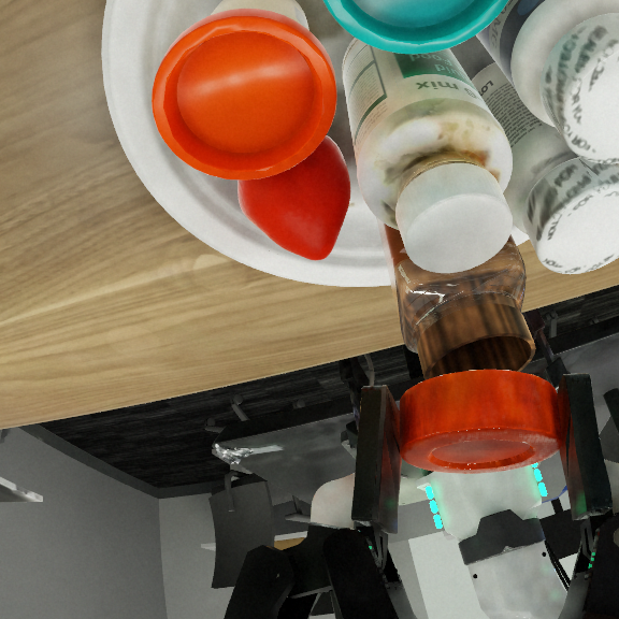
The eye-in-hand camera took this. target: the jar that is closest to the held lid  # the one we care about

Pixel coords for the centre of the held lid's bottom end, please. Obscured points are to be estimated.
(478, 403)

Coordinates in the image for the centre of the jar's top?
(481, 366)

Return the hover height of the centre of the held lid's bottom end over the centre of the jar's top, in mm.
16.6 mm

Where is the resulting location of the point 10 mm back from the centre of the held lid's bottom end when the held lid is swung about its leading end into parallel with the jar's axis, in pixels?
(488, 436)

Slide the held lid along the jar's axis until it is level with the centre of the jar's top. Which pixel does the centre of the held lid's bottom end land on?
(462, 354)

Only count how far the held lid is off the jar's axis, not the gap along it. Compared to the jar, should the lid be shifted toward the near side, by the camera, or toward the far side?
Toward the far side, 12.1 mm.

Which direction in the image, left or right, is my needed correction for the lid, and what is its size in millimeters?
Right, 4.3 mm

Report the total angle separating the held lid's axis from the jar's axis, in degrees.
13°
